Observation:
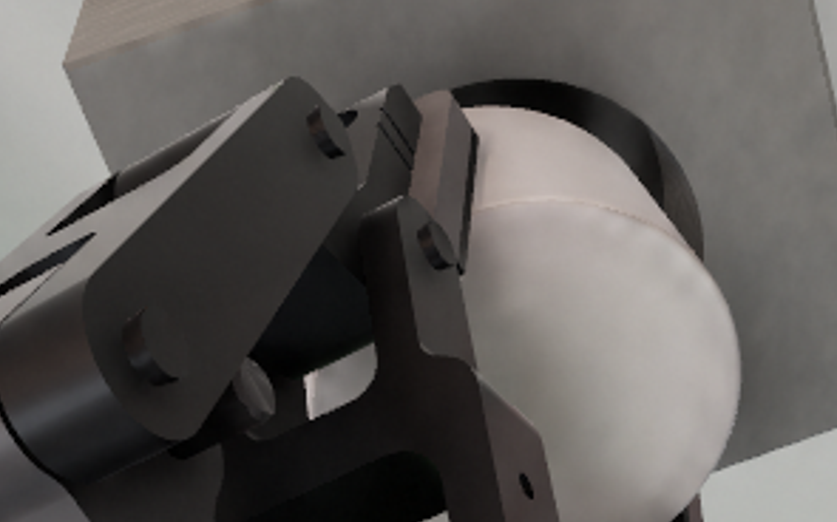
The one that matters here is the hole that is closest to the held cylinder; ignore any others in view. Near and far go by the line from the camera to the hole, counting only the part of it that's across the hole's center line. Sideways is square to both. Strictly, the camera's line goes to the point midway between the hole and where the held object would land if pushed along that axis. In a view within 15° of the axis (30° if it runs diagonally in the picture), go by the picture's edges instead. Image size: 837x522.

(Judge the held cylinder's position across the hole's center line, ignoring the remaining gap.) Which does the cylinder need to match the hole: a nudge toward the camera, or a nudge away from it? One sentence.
It needs a nudge away from the camera.

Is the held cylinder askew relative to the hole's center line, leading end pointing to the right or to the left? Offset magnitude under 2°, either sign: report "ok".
ok
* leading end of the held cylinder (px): (480, 283)
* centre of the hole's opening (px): (509, 273)
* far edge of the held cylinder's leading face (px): (543, 431)
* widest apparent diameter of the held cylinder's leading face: 375 px
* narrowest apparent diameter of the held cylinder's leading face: 336 px
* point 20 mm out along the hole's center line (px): (535, 330)
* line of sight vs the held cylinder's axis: 26°
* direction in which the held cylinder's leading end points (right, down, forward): [-0.18, -0.40, 0.90]
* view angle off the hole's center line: 25°
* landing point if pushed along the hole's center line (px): (477, 275)
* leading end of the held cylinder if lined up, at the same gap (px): (513, 282)
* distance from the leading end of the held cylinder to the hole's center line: 5 mm
